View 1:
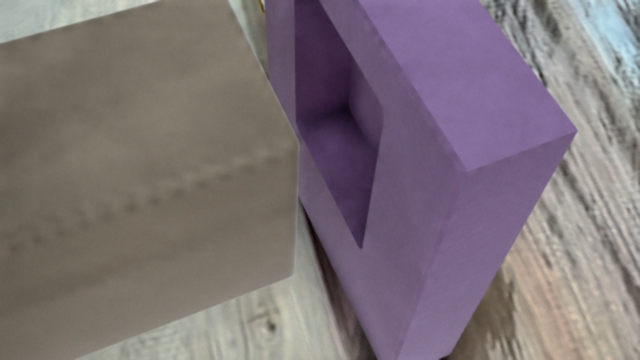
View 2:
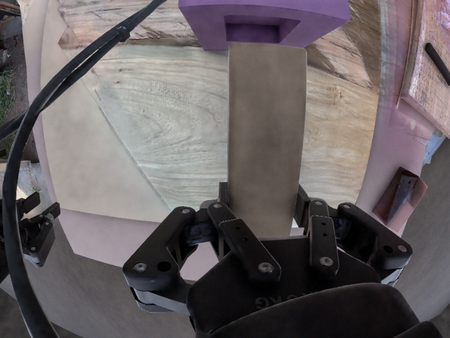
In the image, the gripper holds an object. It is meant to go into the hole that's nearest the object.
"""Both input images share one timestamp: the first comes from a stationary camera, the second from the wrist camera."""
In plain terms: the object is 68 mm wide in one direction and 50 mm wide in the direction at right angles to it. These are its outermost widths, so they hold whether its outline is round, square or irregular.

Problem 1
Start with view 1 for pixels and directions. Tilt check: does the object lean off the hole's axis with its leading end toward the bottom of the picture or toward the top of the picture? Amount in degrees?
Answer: 0°

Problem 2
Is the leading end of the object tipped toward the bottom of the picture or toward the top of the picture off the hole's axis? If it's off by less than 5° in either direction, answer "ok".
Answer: ok

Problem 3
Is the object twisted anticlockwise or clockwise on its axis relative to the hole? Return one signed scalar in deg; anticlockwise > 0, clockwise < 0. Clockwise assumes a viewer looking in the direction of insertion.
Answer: -1

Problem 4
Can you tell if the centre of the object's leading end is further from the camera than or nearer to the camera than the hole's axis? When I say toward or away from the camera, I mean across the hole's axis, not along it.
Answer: Nearer

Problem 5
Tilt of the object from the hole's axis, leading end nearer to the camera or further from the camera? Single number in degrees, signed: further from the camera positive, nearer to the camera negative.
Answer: 0
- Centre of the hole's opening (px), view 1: (330, 119)
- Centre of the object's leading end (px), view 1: (263, 142)
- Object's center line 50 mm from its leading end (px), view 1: (69, 206)
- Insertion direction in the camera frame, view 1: [0.92, -0.33, 0.23]
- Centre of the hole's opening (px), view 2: (257, 31)
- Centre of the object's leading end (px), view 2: (260, 54)
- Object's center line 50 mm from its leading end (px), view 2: (260, 117)
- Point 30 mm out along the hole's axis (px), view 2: (257, 66)
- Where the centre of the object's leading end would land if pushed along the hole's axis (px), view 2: (260, 30)
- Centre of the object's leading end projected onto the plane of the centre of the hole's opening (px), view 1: (334, 118)
